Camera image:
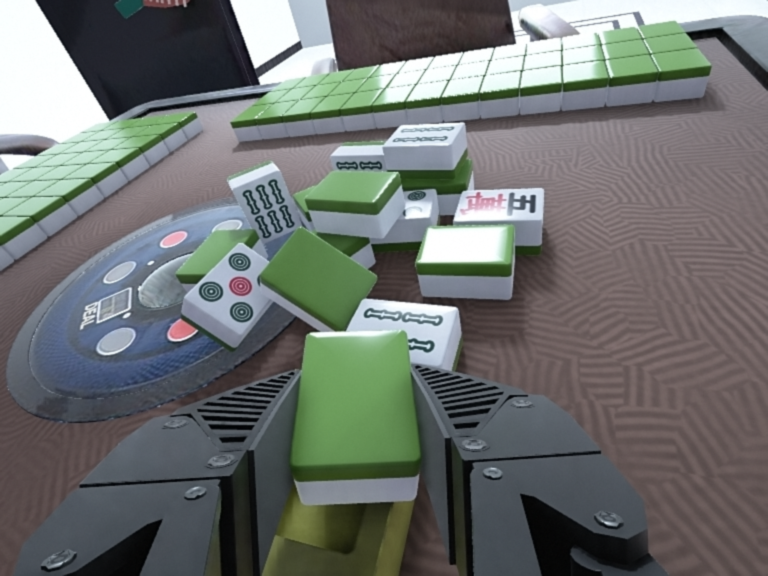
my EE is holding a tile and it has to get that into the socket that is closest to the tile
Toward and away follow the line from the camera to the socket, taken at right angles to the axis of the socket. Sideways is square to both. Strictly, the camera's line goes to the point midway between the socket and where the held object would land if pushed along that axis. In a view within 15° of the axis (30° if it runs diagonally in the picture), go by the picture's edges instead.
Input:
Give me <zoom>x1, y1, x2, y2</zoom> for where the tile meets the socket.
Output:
<zoom>190, 196, 570, 576</zoom>
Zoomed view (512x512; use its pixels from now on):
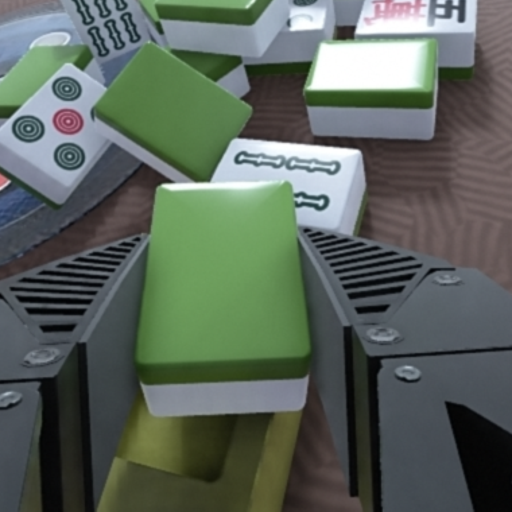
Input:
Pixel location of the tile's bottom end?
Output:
(227, 316)
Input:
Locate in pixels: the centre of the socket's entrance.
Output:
(185, 359)
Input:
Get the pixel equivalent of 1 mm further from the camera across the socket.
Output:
3.4
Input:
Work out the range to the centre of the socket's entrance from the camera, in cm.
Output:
16.0 cm
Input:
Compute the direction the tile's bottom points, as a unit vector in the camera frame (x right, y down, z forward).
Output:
[0.00, 0.76, 0.65]
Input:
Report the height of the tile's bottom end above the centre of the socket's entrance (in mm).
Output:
7.0
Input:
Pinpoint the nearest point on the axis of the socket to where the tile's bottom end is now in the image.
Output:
(176, 346)
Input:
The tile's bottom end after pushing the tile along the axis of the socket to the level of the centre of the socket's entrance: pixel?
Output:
(234, 329)
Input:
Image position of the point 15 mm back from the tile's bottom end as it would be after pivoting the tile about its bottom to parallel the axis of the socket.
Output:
(212, 284)
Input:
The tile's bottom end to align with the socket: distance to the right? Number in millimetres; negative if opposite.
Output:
-14.7
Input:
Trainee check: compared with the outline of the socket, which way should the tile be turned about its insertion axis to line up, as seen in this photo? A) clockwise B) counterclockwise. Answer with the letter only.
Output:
A
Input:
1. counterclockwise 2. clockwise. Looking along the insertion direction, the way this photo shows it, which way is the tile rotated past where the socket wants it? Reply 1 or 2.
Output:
1
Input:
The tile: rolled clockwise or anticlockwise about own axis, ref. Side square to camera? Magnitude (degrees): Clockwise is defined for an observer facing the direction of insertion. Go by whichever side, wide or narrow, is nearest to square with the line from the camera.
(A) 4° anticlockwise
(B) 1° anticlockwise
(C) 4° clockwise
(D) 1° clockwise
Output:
C
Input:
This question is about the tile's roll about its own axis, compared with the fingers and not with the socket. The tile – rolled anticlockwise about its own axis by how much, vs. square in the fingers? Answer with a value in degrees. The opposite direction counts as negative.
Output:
-1
